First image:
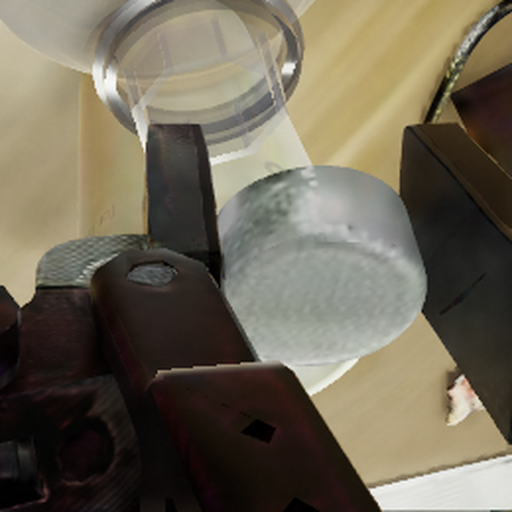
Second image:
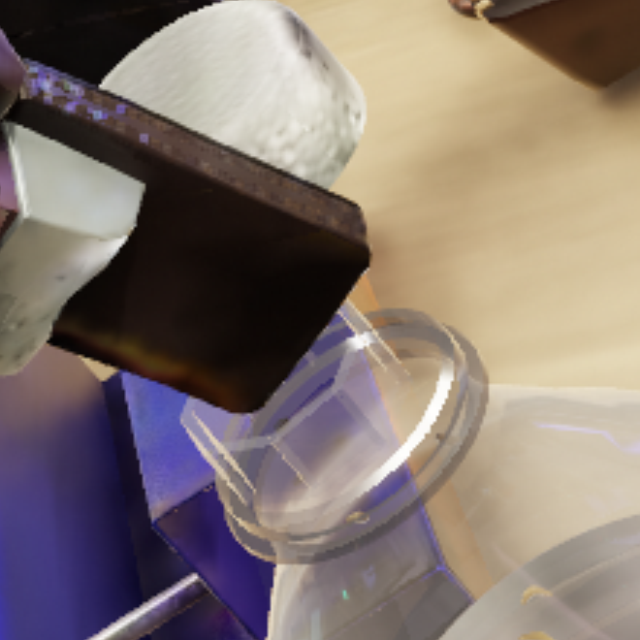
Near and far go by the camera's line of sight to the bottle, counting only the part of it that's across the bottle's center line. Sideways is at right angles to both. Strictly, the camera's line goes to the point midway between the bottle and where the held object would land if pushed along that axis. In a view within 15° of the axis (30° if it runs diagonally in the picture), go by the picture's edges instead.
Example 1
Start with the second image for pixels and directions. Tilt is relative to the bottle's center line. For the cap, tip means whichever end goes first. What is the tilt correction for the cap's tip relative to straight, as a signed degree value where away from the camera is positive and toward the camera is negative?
-4°
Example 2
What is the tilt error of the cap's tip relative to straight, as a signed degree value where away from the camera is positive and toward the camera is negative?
+4°
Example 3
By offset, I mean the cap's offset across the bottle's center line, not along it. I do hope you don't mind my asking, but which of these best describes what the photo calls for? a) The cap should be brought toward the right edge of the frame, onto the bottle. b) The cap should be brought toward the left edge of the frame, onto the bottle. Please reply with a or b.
b
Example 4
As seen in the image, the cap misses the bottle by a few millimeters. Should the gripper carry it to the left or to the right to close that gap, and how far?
To the left, 10 mm
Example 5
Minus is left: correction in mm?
-10 mm
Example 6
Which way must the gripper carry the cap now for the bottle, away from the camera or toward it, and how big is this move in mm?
Toward the camera, 8 mm.
